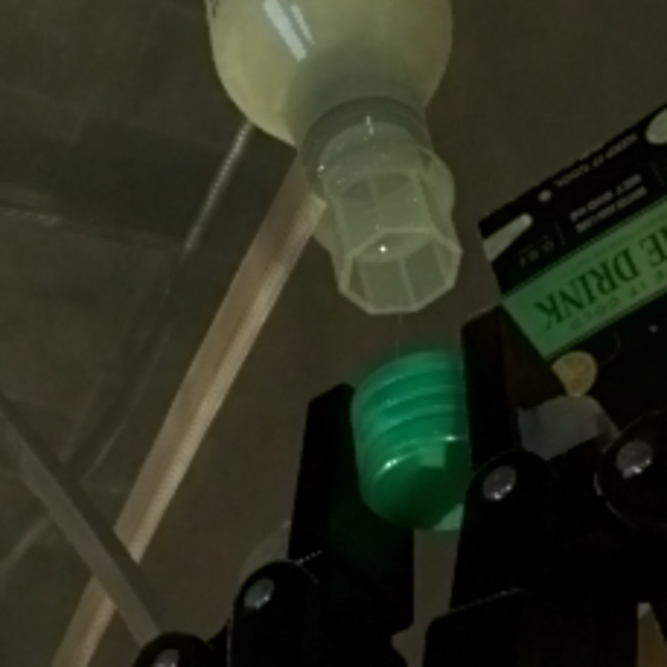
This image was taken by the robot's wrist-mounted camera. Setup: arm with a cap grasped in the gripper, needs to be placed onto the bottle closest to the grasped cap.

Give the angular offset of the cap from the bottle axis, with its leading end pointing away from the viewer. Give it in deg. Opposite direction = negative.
-0.1
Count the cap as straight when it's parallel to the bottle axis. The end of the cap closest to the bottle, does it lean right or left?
It leans right.
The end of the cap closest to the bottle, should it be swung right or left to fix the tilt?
It should be swung left.
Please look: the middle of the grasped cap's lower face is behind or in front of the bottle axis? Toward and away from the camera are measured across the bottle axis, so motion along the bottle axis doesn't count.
behind
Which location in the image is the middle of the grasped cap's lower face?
x=430, y=399
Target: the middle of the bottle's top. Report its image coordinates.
x=400, y=271
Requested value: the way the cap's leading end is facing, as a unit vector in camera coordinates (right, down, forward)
[-0.15, -0.71, 0.68]
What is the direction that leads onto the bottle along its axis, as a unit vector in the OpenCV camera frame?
[-0.25, -0.69, 0.68]
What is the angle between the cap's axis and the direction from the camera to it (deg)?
52.5 degrees
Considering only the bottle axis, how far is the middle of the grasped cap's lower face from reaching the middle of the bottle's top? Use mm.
14.8 mm
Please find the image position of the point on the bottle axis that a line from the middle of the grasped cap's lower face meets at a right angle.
x=420, y=339
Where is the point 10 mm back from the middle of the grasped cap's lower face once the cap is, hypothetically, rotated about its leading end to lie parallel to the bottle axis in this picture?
x=444, y=448
